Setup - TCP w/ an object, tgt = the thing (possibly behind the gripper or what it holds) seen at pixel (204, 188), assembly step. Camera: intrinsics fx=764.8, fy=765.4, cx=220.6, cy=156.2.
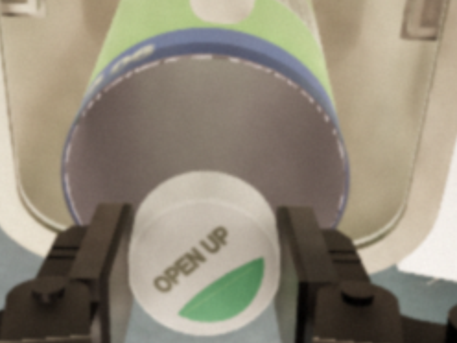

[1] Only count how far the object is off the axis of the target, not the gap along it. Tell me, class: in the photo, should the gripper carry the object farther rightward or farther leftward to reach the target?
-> It should carry it farther leftward.

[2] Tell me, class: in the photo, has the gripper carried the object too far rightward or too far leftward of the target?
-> It has carried it too far rightward.

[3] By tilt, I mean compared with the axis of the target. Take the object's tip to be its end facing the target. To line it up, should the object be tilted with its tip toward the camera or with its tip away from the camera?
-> Tilt it 12° with its tip toward the camera.

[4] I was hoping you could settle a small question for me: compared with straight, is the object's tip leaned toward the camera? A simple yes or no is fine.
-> No

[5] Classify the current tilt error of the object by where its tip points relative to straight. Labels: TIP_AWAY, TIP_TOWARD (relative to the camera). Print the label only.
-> TIP_AWAY
